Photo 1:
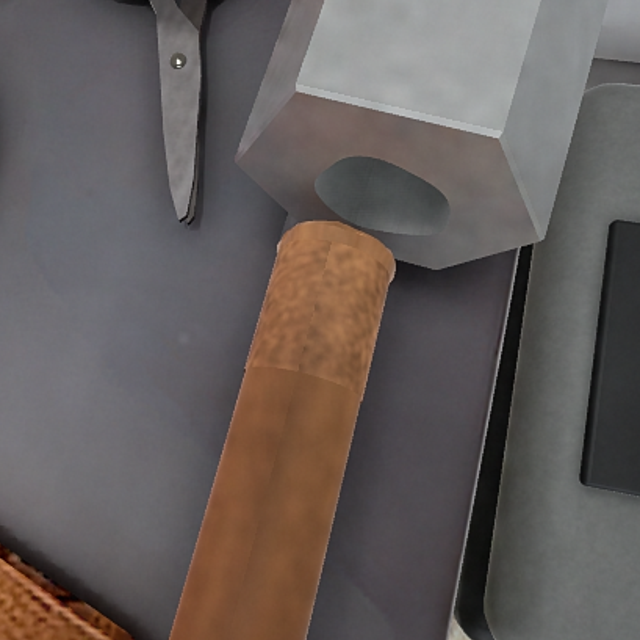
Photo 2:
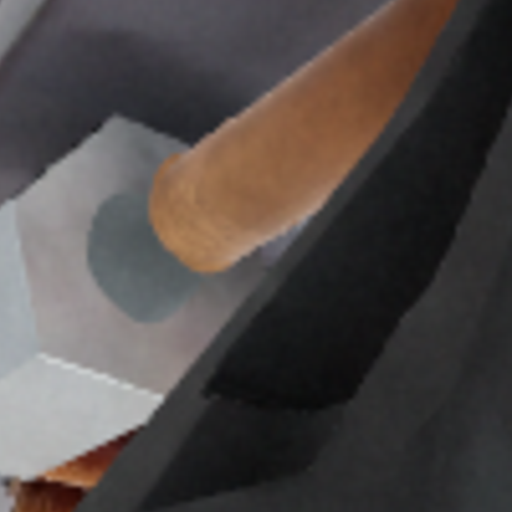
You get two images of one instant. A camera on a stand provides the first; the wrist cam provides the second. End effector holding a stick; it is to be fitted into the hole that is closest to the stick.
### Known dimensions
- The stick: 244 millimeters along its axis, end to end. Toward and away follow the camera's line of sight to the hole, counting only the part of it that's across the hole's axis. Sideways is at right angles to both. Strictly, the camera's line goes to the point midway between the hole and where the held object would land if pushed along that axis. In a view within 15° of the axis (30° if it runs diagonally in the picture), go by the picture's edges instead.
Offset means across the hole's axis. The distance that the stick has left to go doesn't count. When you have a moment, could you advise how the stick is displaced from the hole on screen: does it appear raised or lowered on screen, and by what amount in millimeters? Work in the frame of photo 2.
Raised, 0.7 mm
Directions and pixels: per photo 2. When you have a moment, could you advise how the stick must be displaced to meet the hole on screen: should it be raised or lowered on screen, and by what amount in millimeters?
Lowered, 0.7 mm
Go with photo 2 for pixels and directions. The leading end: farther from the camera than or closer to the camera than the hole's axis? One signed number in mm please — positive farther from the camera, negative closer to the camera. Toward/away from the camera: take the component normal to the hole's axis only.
+8.8
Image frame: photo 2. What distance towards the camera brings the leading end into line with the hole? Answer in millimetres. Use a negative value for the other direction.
+8.8
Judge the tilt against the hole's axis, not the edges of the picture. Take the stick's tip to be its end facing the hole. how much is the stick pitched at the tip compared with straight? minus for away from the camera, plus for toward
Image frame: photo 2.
-6°
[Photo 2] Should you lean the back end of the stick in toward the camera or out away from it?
away
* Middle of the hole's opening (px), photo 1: (382, 200)
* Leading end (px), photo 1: (337, 249)
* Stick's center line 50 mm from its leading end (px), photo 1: (254, 575)
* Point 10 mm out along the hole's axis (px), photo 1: (362, 264)
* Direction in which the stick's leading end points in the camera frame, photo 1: [0.25, -0.94, 0.23]
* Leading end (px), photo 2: (204, 211)
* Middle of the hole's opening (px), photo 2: (147, 253)
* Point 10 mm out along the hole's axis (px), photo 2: (176, 235)
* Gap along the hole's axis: 6.0 mm
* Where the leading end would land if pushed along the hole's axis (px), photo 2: (187, 222)
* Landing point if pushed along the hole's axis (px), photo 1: (348, 215)
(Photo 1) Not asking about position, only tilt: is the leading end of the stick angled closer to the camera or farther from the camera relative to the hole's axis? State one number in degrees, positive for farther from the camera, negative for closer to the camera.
+5
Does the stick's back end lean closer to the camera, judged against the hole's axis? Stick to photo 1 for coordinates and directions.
Yes
